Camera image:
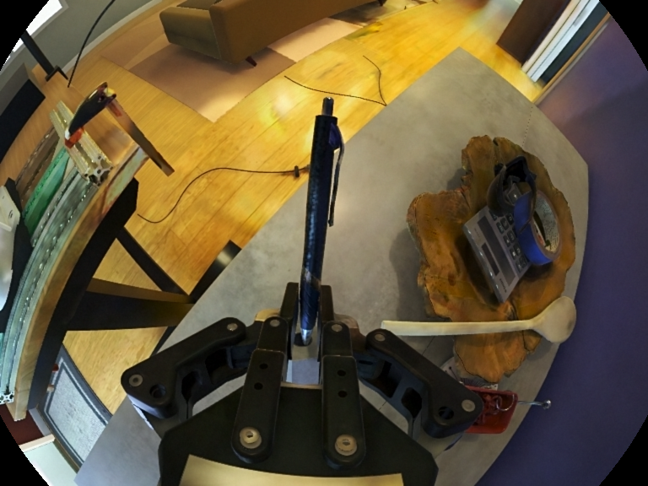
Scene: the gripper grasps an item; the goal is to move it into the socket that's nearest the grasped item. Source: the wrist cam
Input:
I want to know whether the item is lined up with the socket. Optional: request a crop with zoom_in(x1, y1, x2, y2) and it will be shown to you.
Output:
zoom_in(250, 280, 350, 380)
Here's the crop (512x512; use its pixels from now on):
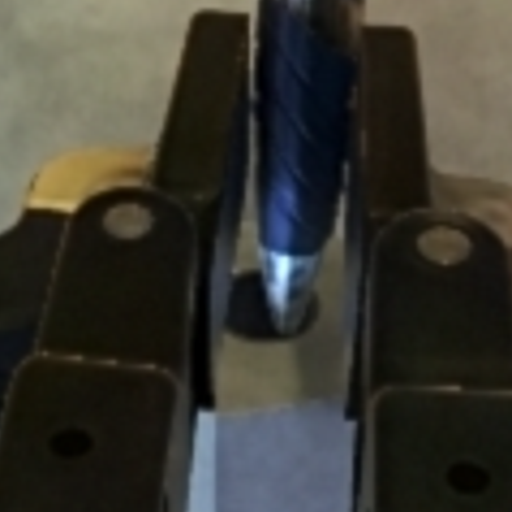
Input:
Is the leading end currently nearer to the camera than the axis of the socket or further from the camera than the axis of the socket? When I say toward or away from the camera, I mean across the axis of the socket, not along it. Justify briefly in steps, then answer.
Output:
Leading end at (286,326), socket at (263,305)
Gap along the axis ≈ 1.6 mm
Pushed straight in, it lands at (285,335)
Its miss has a component of 28.7 px nearer to the camera
Scale that way ≈ 5.06 px/mm
Offset = 28.7 / 5.06 = 5.7 mm
Answer: nearer
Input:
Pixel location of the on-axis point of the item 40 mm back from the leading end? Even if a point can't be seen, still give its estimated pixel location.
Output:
(308,59)
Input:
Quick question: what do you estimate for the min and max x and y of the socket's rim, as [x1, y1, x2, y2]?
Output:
[212, 273, 313, 339]
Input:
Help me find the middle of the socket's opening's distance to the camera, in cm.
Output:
17.5 cm
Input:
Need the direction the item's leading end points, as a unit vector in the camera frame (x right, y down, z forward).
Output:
[-0.10, 0.94, 0.32]
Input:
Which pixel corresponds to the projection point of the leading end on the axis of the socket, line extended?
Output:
(263,296)
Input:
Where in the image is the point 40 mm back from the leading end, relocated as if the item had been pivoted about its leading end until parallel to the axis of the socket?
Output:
(303,60)
